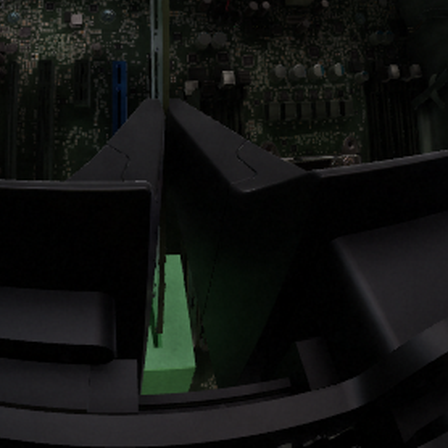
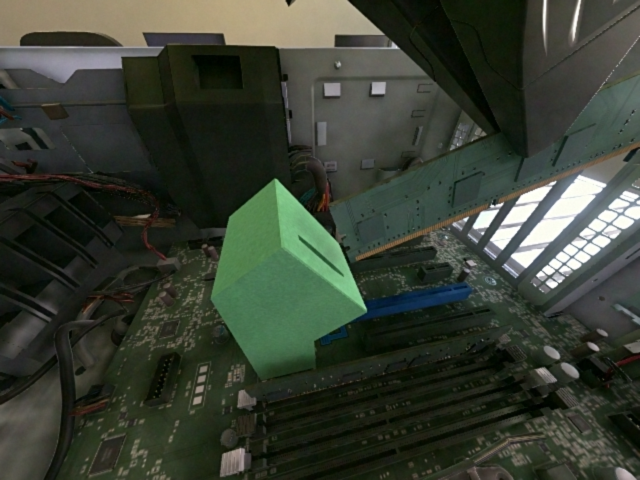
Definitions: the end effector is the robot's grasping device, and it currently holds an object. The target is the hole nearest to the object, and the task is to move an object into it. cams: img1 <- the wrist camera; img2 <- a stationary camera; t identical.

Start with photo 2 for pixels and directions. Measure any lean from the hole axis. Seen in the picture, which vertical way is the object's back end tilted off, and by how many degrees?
Down, 11°

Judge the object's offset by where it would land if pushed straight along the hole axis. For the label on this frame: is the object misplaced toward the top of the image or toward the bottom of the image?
Top

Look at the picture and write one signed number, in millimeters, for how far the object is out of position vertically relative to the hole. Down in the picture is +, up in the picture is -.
-3.1 mm

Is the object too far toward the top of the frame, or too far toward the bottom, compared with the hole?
Too far toward the top

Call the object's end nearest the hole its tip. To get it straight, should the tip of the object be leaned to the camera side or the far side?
Lean it 11° to the far side.

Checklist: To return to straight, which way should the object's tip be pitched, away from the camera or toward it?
The tip should be pitched 11° away from the camera.

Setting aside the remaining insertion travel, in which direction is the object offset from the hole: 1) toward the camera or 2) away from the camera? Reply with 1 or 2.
1

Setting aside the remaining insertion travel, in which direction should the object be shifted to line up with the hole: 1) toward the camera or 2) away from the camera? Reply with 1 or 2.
2
